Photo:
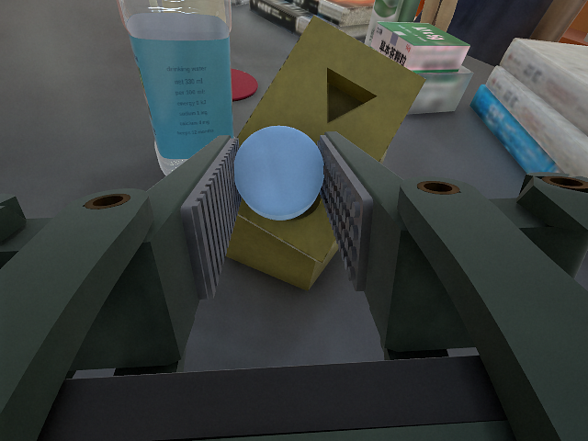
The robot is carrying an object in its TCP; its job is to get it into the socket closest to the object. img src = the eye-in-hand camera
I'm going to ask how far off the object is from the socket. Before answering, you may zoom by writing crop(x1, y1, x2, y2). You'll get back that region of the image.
crop(230, 130, 380, 280)
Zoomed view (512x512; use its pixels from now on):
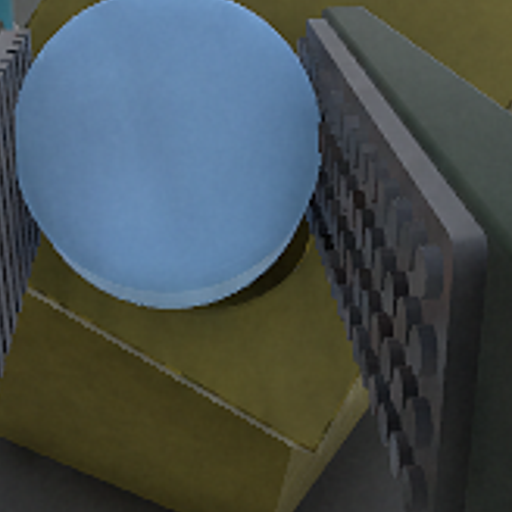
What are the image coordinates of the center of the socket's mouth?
(205, 190)
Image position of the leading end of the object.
(171, 173)
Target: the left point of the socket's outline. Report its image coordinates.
(86, 189)
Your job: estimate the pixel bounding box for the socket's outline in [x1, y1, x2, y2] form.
[86, 74, 324, 309]
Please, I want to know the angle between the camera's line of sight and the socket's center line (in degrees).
12
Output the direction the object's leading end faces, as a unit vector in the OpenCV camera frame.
[-0.03, 0.07, 1.00]
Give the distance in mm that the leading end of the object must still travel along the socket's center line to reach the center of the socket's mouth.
Unclear from nearly end-on: probably 16 to 31 mm. A side view would help.
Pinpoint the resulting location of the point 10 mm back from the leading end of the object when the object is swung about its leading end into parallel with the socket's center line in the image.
(170, 152)
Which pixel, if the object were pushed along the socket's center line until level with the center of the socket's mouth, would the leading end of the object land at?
(172, 206)
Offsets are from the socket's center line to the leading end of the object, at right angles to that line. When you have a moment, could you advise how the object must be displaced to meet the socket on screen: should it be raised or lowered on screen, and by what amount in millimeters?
Raised, 2.2 mm
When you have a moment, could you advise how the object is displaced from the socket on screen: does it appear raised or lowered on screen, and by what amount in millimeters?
Lowered, 2.2 mm
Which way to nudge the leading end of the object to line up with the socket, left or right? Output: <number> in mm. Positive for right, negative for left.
4.5
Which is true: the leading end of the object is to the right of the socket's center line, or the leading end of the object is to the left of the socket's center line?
Left
